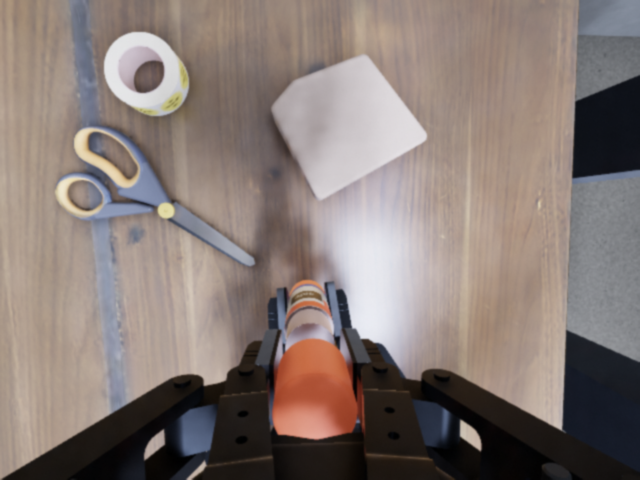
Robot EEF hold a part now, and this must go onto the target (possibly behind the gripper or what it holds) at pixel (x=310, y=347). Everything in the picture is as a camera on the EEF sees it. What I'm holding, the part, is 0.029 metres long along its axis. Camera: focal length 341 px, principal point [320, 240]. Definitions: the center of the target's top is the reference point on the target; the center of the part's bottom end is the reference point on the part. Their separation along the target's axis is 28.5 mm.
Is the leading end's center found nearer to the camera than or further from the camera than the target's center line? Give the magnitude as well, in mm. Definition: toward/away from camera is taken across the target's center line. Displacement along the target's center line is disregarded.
1.7 mm nearer
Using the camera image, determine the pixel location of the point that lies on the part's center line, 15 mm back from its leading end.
[313, 391]
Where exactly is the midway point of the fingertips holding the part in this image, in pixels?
[311, 356]
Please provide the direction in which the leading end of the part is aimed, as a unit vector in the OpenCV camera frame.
[-0.05, -0.08, 1.00]
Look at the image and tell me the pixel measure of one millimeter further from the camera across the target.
2.0
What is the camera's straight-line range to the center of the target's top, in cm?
17.0 cm
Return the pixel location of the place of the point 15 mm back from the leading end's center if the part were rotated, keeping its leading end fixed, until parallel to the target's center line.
[313, 391]
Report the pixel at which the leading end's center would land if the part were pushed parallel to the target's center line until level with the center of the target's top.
[310, 344]
